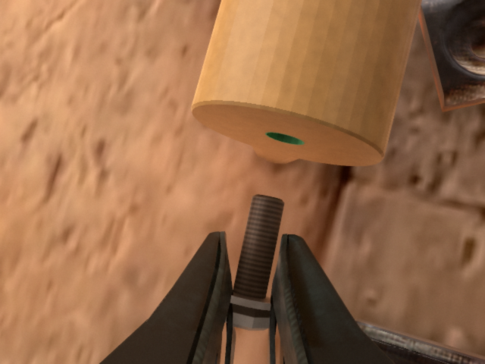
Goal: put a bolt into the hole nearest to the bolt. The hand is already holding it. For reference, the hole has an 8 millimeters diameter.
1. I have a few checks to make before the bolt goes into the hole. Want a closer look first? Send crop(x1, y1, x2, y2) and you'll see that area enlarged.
crop(130, 70, 400, 340)
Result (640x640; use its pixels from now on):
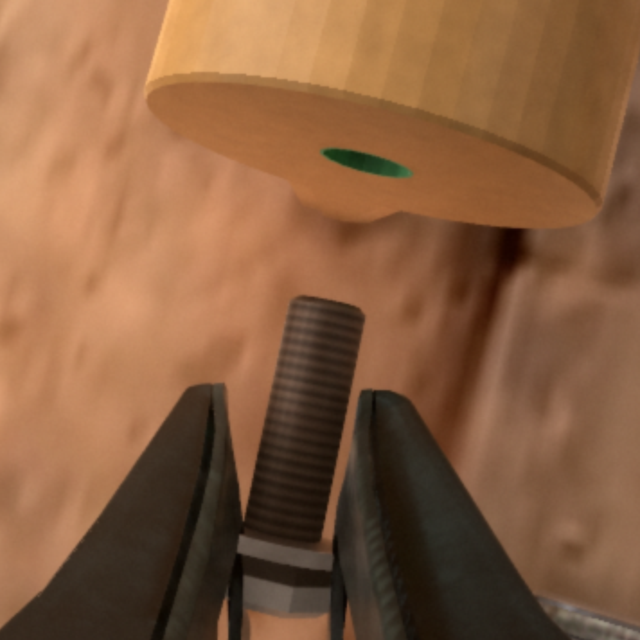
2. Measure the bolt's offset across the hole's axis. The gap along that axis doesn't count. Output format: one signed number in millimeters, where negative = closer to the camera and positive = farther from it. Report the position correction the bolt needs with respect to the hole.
1.9
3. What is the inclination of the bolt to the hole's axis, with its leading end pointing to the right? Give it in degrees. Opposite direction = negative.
-3
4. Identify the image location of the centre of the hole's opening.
[366, 163]
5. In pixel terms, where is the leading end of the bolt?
[328, 301]
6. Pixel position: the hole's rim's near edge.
[368, 154]
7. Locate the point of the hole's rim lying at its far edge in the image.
[364, 171]
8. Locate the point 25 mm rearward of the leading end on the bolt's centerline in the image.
[270, 588]
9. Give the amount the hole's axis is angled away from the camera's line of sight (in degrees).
78 degrees
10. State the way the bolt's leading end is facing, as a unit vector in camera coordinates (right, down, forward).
[0.20, -0.97, 0.10]
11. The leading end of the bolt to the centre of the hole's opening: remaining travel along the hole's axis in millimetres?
13.1 mm
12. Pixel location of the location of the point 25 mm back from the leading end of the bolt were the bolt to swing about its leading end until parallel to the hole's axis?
[254, 584]
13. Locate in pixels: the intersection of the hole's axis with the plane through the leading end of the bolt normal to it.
[329, 303]
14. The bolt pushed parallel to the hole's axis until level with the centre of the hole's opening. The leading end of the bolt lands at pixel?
[366, 158]
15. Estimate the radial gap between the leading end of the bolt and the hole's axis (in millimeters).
1.9 mm
